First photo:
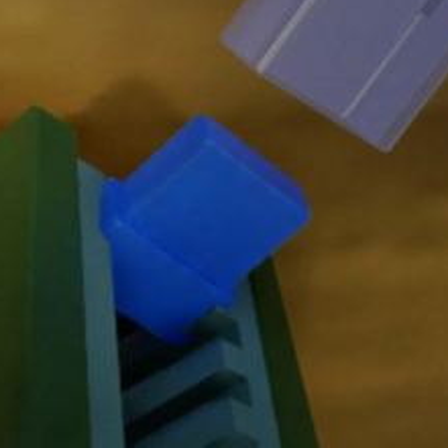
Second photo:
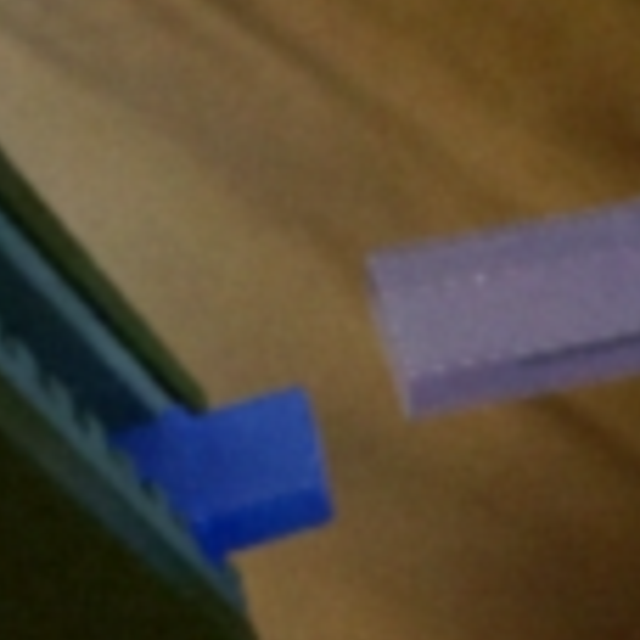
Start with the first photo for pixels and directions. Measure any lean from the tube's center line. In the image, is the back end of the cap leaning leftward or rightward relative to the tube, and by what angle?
Leftward, 11°
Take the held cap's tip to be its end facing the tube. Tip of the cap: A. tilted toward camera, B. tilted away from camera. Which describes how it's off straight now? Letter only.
A
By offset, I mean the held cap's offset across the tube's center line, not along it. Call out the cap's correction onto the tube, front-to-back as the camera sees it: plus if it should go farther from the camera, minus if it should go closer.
-6 mm
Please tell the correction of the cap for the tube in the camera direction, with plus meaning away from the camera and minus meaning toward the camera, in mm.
-6 mm
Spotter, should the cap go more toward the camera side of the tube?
Yes
